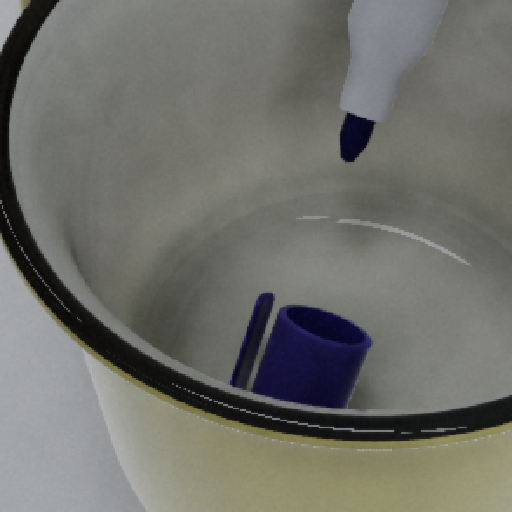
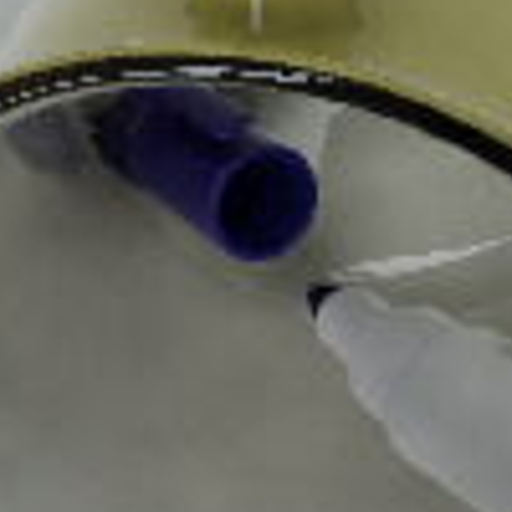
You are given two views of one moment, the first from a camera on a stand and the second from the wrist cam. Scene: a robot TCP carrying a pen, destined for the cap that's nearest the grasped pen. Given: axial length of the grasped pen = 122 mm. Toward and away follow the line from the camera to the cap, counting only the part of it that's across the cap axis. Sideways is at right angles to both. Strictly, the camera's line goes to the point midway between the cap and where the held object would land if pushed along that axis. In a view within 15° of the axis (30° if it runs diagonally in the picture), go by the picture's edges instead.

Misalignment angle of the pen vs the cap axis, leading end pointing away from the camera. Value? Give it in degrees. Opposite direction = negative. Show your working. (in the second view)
If it were straight, the pen would be seen about 38° from end-on
It's seen about 37° from end-on
Its back end leans 38 - 37 = 1° towards the camera, so its leading end points away from the camera
Answer: 1
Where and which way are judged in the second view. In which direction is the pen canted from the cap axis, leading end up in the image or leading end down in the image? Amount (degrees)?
1 degree up
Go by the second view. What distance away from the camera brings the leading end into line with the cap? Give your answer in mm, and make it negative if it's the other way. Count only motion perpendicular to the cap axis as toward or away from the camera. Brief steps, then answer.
The second view: leading end at (312, 291), cap at (264, 204)
The first view: leading end at (345, 162), cap at (326, 325)
Let g be the gap along the axis, d the offset away from the second view's camera, and s the offset downward in the second view
s ≈ 5.1 mm
In the second view it looks 9.7 mm out along the axis: 0.58 g + 0.81 d - 0.02 s = 9.7
In the first view it looks 23.3 mm out along the axis: 0.95 g + 0.07 d - 0.3 s = 23.3
Solving: g = 26.7 mm, d = -7.0 mm
Answer: 7.0
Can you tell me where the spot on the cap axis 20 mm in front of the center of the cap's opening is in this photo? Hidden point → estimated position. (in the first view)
(369, 208)
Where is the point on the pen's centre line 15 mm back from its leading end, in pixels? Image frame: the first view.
(379, 63)
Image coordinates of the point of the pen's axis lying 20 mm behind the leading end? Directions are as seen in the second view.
(406, 362)
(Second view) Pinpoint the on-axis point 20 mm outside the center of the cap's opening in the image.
(348, 260)
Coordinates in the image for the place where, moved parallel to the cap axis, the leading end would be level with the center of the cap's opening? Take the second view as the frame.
(203, 211)
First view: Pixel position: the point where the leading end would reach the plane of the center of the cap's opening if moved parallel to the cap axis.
(287, 325)
